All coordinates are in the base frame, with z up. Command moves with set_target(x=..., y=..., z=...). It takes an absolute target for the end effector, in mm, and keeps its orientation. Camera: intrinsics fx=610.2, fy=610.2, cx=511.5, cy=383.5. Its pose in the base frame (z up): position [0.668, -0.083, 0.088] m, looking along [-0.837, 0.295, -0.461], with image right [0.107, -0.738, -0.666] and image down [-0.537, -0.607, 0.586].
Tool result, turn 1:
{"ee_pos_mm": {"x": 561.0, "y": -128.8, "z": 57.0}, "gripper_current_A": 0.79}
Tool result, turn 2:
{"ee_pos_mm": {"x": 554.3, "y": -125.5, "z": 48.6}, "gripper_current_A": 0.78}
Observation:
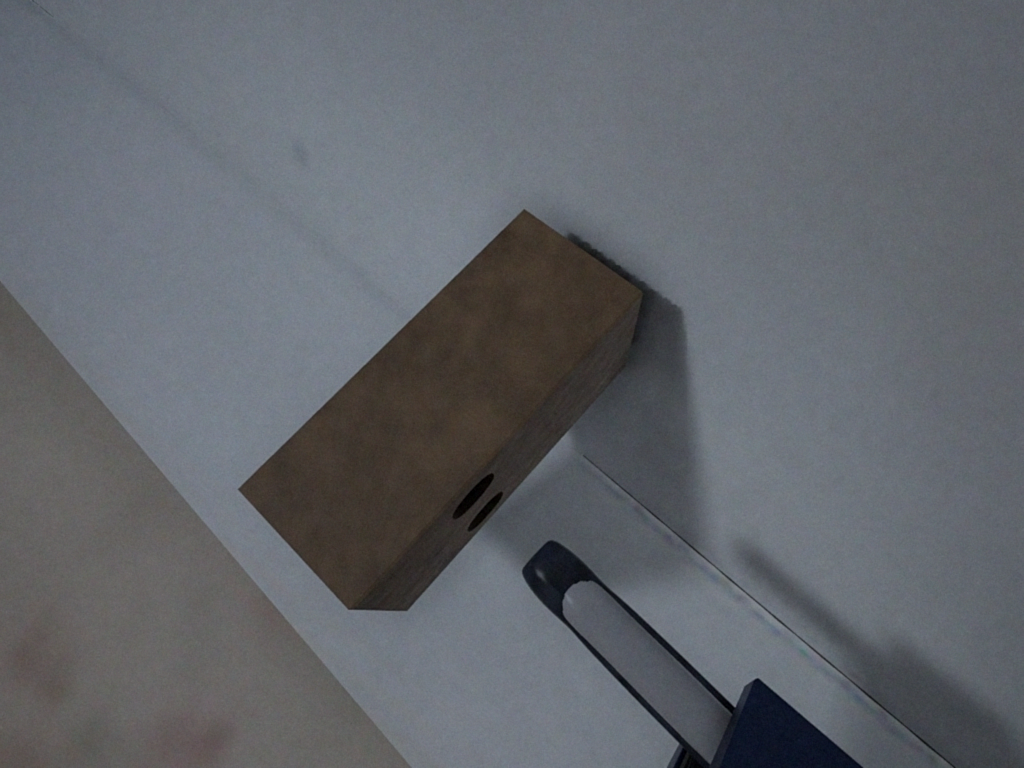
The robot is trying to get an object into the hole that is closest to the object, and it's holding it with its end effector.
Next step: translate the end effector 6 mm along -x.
set_target(x=548.3, y=-125.5, z=48.6)
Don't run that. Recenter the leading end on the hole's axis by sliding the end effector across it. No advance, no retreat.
set_target(x=554.7, y=-125.5, z=48.5)
